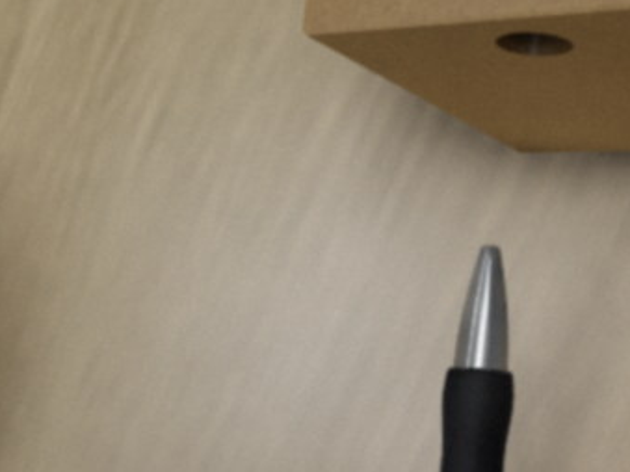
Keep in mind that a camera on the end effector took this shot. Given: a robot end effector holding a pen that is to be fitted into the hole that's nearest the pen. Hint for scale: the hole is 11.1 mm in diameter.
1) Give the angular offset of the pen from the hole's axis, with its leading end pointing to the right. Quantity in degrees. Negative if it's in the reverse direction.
-1
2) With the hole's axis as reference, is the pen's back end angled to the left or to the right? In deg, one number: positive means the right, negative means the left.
1
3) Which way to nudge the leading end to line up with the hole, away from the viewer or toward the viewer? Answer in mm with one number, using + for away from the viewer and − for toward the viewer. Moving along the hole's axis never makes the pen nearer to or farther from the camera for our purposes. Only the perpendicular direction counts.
0.7
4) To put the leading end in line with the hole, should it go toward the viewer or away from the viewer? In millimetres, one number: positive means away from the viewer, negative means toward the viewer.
0.7
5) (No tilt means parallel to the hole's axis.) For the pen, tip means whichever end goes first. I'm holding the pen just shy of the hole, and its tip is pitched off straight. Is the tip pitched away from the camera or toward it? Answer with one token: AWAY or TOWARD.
TOWARD
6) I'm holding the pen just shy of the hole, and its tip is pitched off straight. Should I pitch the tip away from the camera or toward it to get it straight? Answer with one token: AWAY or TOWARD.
AWAY
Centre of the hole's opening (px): [534, 44]
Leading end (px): [490, 246]
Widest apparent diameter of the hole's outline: 79 px
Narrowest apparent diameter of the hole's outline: 23 px
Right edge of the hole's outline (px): [573, 47]
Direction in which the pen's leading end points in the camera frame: [0.08, -1.00, -0.05]
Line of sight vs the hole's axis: 73°
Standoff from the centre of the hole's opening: 29.3 mm
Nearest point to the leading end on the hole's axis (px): [511, 248]
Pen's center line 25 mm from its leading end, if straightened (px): [471, 422]
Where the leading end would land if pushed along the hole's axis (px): [513, 41]
